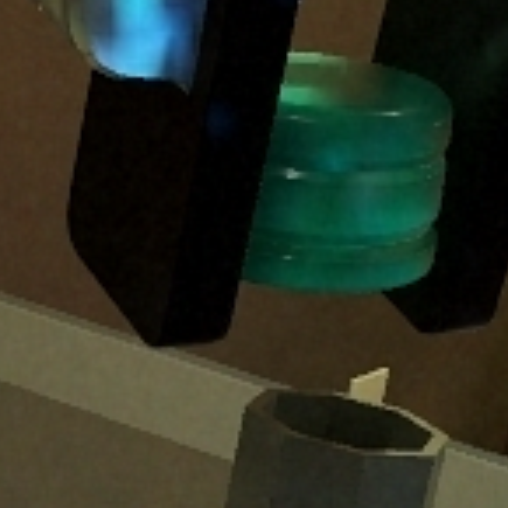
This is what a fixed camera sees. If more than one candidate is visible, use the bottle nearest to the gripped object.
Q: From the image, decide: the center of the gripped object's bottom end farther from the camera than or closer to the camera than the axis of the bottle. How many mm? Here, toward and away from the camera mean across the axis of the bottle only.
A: 1.7 mm closer

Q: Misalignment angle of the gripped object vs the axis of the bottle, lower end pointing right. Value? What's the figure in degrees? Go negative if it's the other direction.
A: +4

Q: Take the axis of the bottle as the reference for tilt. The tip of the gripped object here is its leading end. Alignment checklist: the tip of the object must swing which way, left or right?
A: left

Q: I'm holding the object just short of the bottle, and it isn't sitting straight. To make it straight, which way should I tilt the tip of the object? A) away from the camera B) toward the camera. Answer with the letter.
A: B

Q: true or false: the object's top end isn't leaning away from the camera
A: true

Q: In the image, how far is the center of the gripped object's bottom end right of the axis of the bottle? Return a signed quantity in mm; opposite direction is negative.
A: -8.0

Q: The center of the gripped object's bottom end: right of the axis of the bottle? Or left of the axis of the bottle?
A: left
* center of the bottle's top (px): (347,420)
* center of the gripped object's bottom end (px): (298,252)
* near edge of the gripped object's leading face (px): (288,291)
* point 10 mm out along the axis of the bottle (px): (367,324)
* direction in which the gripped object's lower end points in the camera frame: [-0.11, 0.92, 0.37]
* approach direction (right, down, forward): [-0.18, 0.94, 0.29]
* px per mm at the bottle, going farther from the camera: 2.8
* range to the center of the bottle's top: 19.5 cm
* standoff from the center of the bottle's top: 16.1 mm
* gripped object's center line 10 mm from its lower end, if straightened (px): (318,150)
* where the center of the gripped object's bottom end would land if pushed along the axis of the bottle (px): (267,409)
